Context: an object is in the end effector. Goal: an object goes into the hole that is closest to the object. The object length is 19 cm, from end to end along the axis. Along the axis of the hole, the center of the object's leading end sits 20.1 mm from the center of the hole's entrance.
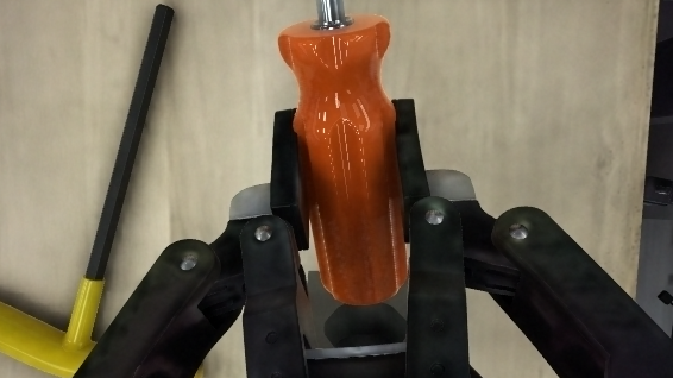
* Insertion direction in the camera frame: [0.03, 0.87, 0.49]
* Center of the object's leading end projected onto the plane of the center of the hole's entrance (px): (365, 327)
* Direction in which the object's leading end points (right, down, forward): [0.12, 0.86, 0.50]

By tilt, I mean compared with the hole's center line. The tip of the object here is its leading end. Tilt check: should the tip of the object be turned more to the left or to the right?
left

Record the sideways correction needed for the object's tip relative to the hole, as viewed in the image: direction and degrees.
Left, 5°

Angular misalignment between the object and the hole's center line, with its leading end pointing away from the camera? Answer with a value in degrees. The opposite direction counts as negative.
+1
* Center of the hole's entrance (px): (366, 327)
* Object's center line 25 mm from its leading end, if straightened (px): (364, 220)
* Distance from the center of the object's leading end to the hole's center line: 0.2 mm
